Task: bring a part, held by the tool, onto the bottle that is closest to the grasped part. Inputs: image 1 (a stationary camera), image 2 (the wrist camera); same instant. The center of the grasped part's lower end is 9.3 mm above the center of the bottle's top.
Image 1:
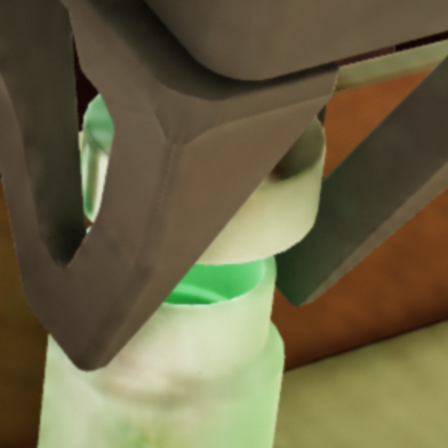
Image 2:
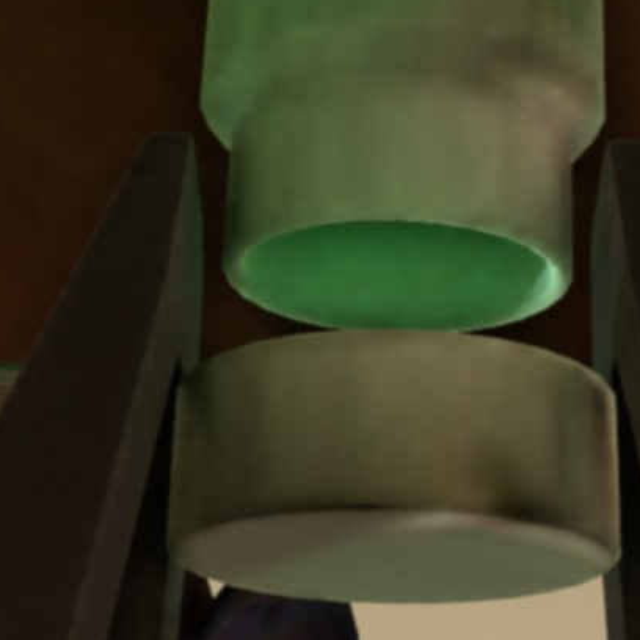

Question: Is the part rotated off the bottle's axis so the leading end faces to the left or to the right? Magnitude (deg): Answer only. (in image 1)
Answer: 1° right
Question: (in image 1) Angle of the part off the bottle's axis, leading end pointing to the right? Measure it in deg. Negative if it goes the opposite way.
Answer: 1
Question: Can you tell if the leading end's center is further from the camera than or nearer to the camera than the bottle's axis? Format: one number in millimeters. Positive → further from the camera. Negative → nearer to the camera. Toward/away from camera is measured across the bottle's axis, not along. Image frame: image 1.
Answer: -2.4
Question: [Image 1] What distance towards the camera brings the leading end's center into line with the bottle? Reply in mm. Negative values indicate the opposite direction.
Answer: -2.4
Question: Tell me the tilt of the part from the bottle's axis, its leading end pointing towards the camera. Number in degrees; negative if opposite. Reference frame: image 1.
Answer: 0
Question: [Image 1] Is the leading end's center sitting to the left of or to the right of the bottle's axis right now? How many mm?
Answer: 1.7 mm right
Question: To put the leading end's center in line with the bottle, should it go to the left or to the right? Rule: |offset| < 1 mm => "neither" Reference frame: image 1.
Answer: Left
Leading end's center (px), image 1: (197, 202)
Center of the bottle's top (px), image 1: (177, 254)
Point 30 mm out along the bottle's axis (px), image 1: (202, 44)
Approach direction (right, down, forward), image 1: [-0.14, 0.86, 0.49]
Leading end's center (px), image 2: (396, 396)
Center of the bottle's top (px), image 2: (397, 280)
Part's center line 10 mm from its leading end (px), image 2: (393, 546)
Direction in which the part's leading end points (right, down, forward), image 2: [0.02, -0.89, 0.46]
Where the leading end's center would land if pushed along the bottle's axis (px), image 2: (400, 265)
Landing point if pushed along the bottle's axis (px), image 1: (189, 266)
